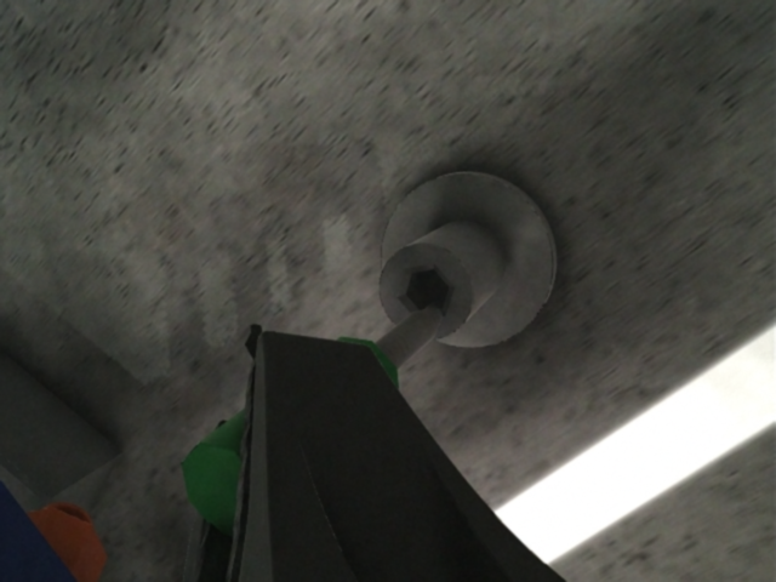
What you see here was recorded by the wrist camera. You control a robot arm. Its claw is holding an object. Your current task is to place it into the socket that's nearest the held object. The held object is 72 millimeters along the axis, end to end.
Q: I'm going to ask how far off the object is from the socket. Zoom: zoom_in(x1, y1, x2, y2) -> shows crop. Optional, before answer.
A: zoom_in(330, 230, 510, 410)
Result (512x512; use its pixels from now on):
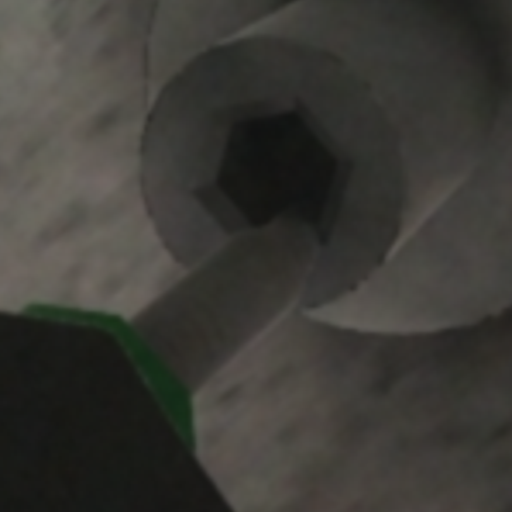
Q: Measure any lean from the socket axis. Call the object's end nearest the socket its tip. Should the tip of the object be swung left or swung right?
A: It should be swung left.
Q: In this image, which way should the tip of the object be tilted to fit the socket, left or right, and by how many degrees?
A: Left, 9 degrees
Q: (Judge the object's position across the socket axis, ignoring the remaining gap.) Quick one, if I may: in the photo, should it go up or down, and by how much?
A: Up, 3.5 mm
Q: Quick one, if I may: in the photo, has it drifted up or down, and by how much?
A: Down, 3.5 mm
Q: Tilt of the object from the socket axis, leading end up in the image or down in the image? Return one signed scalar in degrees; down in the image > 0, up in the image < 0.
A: -9
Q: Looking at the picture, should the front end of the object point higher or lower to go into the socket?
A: lower
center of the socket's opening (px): (271, 176)
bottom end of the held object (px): (301, 237)
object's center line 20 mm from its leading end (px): (177, 344)
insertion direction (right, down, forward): [0.33, -0.22, 0.92]
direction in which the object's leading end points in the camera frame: [0.48, -0.35, 0.80]
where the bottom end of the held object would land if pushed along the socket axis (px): (316, 224)
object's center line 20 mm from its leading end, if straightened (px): (220, 309)
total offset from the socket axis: 5.2 mm
